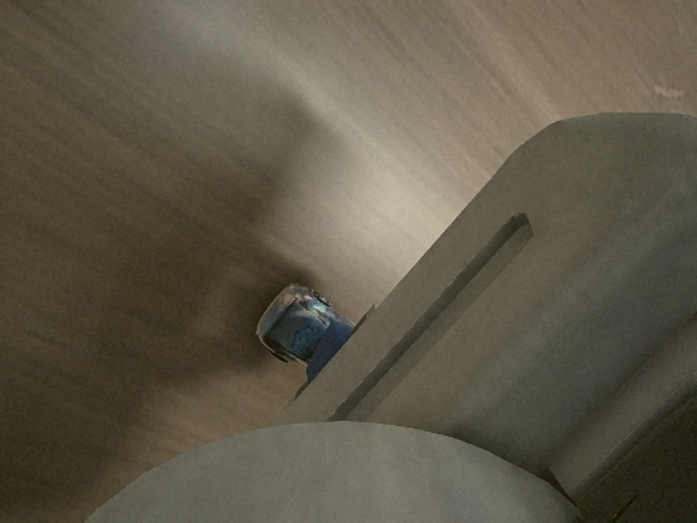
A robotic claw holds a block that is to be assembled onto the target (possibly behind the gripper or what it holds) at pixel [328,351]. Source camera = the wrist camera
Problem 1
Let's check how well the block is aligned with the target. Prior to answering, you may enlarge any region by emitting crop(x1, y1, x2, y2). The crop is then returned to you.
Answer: crop(260, 300, 400, 440)
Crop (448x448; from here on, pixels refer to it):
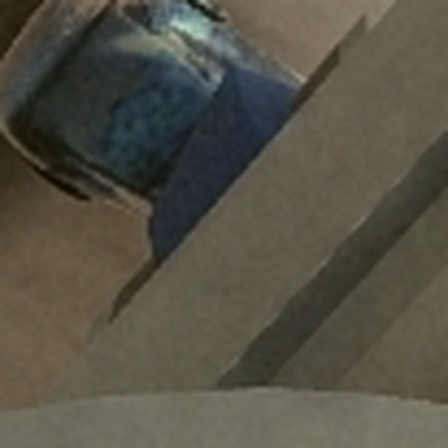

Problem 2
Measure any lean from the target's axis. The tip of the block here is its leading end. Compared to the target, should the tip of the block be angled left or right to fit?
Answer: Left.

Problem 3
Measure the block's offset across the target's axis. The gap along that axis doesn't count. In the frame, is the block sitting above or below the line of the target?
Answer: Above

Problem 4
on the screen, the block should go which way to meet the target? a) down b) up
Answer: a

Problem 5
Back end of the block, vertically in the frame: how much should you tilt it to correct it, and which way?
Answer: 5°, up

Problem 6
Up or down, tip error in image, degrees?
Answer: Up 5°

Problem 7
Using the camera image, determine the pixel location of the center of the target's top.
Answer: [218, 165]

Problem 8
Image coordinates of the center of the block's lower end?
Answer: [271, 173]

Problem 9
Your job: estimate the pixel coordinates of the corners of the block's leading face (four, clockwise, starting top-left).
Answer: [228, 60], [397, 123], [311, 277], [143, 223]

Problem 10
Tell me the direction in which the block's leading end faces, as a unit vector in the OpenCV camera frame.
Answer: [-0.19, -0.33, 0.92]

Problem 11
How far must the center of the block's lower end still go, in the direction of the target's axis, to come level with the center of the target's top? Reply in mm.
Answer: 12.1 mm

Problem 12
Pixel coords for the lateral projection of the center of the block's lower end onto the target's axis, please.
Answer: [242, 204]

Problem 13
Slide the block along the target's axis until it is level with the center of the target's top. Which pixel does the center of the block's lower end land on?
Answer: [245, 135]
